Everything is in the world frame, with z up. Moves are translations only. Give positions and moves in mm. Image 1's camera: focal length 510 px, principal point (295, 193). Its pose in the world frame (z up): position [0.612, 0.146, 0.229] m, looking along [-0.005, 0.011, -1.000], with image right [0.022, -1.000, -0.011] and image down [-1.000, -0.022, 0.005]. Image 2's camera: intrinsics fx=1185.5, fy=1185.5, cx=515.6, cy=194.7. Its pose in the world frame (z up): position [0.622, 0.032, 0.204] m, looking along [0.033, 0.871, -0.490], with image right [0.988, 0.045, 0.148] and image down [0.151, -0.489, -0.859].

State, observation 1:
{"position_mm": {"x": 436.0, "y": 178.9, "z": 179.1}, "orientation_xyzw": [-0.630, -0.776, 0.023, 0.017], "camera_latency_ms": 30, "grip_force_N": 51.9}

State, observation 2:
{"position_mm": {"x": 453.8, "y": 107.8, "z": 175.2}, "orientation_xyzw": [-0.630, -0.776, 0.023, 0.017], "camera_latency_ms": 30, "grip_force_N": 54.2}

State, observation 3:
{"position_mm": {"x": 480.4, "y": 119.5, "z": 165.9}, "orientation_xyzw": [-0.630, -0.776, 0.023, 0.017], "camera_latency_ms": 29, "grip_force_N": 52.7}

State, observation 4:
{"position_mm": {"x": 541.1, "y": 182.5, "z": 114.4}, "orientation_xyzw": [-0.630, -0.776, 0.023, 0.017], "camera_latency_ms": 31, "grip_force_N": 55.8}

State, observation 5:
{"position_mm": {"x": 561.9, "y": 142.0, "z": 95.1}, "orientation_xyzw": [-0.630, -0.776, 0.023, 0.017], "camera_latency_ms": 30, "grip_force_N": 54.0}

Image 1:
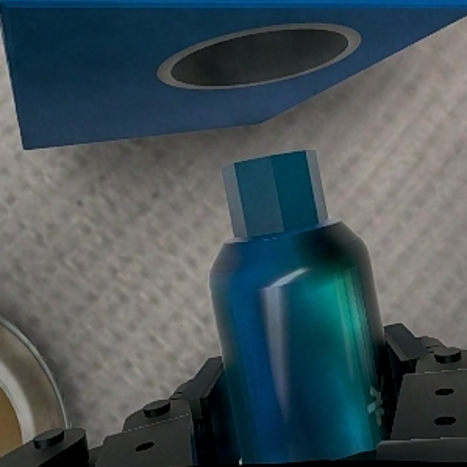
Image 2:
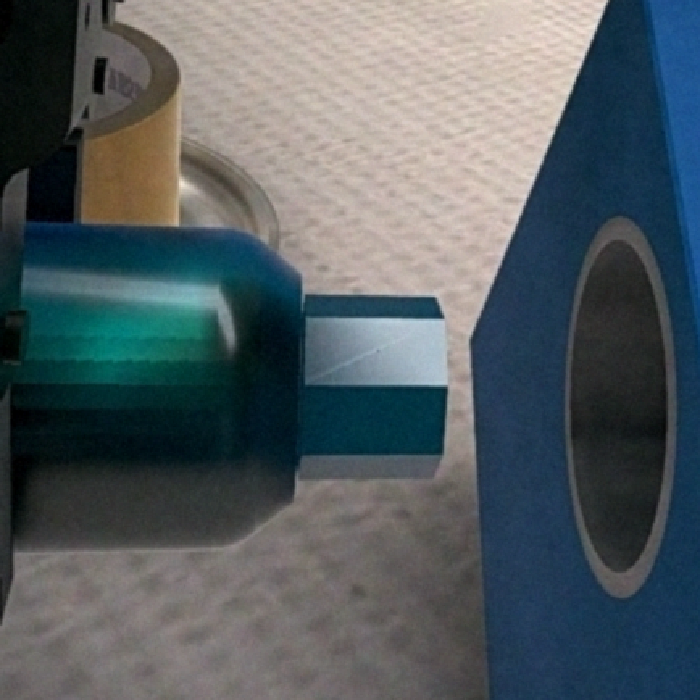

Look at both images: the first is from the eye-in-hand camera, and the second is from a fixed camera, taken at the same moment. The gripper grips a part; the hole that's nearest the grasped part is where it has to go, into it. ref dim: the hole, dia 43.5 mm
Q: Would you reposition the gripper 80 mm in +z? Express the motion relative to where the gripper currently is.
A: {"x": 0.0, "y": 0.0, "z": 80.0}
